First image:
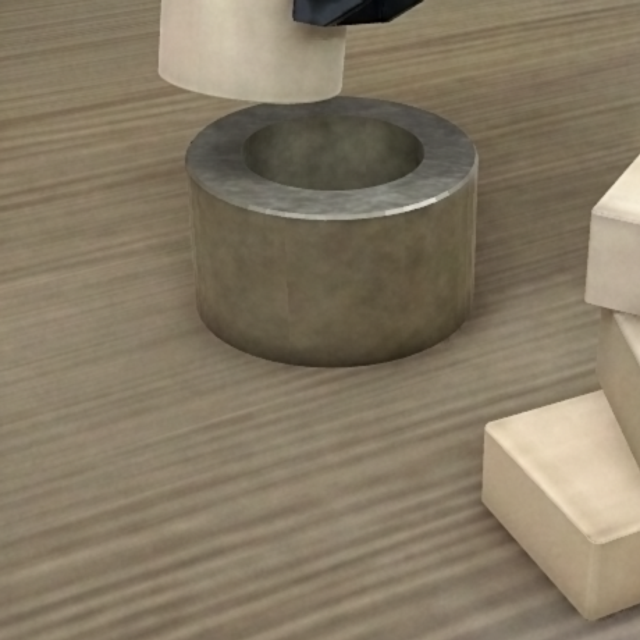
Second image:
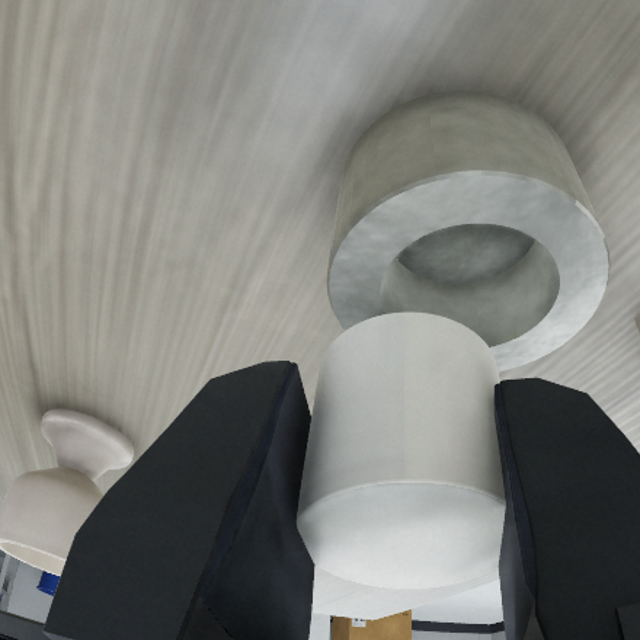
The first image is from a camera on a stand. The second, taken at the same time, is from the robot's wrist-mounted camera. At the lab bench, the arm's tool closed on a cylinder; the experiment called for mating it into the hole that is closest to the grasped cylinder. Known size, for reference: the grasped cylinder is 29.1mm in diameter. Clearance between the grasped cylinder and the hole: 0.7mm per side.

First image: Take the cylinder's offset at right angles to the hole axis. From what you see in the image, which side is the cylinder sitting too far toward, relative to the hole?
The left

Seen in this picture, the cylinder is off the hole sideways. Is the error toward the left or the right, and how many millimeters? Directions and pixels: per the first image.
Toward the left, 13.0 mm

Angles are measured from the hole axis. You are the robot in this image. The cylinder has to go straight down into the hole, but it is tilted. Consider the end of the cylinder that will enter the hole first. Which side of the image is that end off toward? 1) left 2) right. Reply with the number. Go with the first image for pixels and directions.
1

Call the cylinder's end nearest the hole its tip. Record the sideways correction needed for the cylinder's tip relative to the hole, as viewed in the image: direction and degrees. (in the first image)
Right, 6°

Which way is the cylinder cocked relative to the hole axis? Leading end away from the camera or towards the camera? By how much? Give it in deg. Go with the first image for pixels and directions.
9° towards

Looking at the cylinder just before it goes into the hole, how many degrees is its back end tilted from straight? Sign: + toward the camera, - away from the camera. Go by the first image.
-9°
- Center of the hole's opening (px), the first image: (333, 150)
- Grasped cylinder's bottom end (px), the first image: (250, 80)
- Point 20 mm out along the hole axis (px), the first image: (330, 36)
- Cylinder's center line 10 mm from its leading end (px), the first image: (254, 19)
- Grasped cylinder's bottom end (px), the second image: (408, 381)
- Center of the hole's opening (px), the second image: (471, 294)
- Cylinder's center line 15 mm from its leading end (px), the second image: (409, 455)
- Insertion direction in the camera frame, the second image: [0.01, -0.72, 0.69]
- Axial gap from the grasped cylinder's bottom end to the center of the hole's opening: 12.4 mm
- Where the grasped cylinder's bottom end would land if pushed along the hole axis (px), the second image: (407, 324)
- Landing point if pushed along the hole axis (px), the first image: (254, 151)
